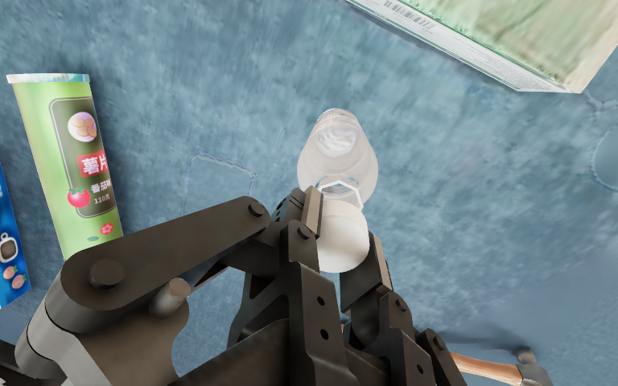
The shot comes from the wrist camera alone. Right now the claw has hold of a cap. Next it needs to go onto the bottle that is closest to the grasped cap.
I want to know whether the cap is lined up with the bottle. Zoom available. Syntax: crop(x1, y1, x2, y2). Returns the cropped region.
crop(250, 140, 390, 280)
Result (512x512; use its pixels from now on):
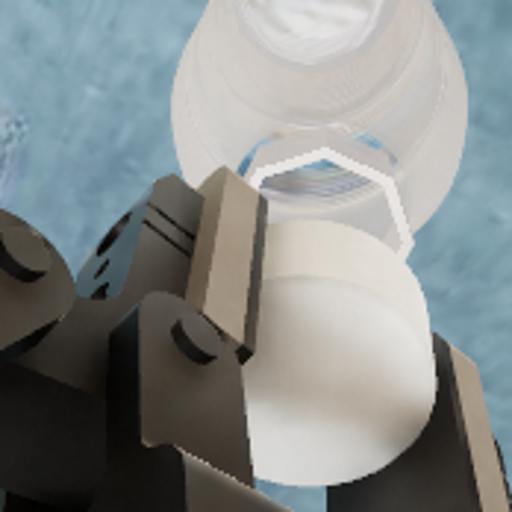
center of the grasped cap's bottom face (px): [306, 324]
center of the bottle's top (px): [318, 237]
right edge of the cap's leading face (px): [427, 325]
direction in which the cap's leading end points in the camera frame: [0.08, -0.46, 0.89]
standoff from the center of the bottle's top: 10.4 mm
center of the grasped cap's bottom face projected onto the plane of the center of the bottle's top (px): [306, 291]
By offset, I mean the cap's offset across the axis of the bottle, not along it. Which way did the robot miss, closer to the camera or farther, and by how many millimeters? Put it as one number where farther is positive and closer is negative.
+7.8 mm
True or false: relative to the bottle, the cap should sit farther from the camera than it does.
False
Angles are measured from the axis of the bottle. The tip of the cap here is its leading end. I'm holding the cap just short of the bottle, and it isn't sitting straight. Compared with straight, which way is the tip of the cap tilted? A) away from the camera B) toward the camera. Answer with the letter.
B
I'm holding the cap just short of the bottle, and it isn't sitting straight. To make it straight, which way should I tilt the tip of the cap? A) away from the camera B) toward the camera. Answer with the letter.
A
